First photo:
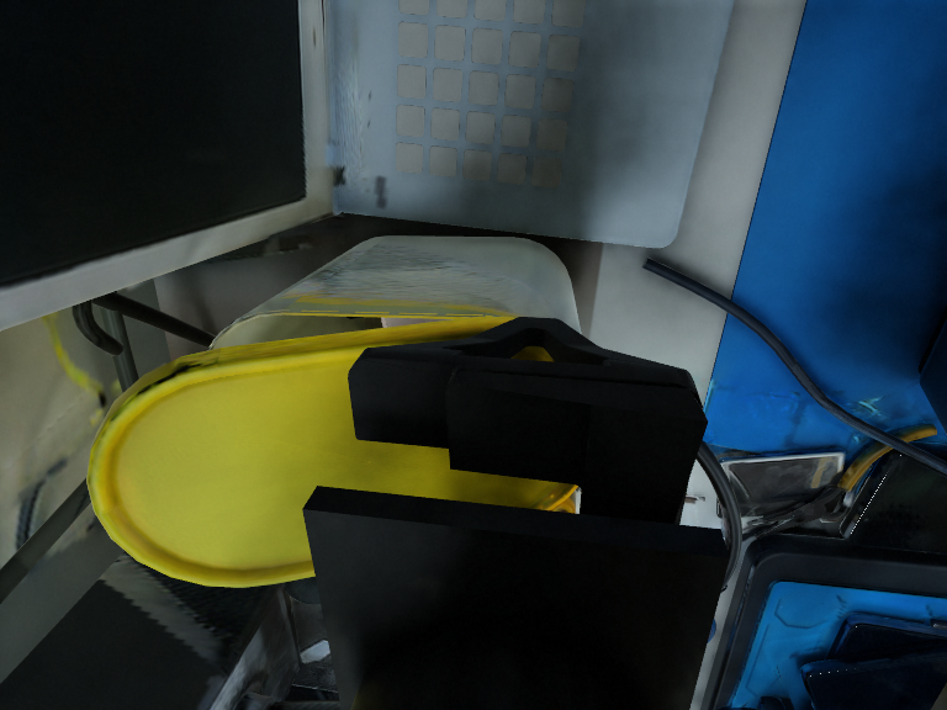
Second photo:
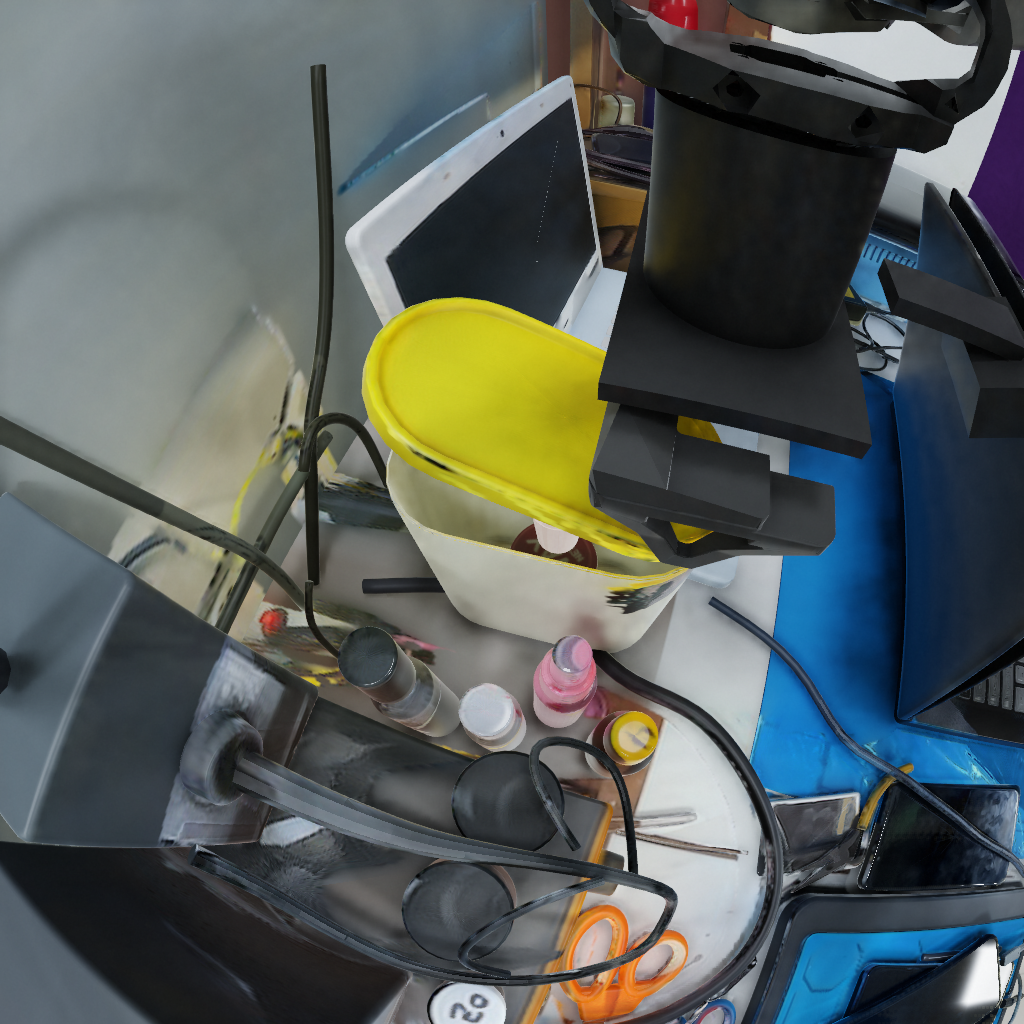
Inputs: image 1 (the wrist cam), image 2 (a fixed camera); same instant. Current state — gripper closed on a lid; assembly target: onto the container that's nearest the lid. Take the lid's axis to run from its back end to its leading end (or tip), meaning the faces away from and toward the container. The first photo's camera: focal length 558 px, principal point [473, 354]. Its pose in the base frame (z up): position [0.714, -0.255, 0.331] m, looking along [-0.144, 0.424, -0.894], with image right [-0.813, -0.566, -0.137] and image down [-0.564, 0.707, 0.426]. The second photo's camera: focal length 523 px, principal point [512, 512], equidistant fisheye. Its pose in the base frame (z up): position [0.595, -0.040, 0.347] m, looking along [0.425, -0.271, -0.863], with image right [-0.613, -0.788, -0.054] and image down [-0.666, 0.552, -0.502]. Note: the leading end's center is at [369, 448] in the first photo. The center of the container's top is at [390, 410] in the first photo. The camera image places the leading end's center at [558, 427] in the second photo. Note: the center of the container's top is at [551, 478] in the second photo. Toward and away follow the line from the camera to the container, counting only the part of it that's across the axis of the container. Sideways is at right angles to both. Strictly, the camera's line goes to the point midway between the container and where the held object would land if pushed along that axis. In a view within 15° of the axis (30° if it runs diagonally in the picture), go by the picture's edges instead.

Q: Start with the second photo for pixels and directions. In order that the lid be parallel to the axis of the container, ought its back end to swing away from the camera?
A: Yes
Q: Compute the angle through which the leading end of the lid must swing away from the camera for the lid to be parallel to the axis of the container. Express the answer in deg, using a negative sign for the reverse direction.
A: -6
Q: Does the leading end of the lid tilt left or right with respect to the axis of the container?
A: Left
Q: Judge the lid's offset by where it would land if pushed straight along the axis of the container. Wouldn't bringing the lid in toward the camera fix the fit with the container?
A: Yes
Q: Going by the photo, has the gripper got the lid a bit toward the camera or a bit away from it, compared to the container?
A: A bit away from the camera, 3.8 mm.
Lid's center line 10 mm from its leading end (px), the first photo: [371, 465]
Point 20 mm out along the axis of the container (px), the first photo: [376, 438]
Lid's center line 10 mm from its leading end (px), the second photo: [567, 414]
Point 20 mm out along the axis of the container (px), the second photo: [551, 452]
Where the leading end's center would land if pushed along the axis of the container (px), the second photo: [556, 471]
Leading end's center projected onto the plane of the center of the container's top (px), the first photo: [394, 400]
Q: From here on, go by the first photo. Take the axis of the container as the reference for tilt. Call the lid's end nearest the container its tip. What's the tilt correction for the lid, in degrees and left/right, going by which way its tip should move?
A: 20° right
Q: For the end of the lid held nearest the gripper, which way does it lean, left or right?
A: right
